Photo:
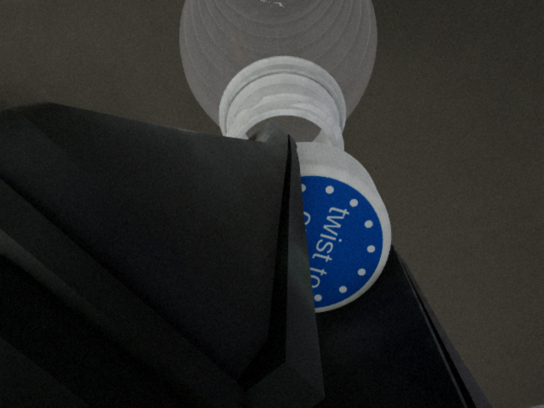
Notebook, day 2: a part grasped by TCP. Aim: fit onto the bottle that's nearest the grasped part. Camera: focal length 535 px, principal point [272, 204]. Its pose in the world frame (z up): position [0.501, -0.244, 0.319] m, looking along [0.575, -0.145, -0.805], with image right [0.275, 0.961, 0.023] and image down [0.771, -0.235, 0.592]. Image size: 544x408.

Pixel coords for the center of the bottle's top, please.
[284, 159]
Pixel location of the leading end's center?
[305, 213]
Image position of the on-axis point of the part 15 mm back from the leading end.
[310, 243]
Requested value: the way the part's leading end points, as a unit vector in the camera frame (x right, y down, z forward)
[0.00, -0.35, 0.94]
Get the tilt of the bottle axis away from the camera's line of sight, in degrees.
32 degrees
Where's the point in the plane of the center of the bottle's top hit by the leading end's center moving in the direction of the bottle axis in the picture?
[300, 173]
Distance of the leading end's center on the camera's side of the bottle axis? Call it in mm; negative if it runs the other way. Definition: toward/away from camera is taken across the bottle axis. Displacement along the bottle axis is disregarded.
-4.1
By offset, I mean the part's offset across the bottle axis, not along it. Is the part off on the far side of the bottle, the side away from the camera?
Yes
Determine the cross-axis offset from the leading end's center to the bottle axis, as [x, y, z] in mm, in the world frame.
[-4.6, -2.5, 0.0]
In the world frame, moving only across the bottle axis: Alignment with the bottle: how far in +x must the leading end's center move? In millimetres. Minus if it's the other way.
-4.6
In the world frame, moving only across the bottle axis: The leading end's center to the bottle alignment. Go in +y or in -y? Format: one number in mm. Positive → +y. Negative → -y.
-2.5
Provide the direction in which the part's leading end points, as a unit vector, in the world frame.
[0.27, -0.05, -0.96]
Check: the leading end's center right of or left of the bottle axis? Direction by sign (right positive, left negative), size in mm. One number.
3.3
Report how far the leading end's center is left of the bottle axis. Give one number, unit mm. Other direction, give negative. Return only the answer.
-3.3
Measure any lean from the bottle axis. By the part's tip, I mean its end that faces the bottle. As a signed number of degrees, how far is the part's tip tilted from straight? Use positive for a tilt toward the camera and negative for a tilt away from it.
-16°
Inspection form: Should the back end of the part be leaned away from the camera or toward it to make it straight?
The back end should be leaned 16° away from the camera.
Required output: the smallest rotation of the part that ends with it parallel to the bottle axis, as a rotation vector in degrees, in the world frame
[3, 16, 0]
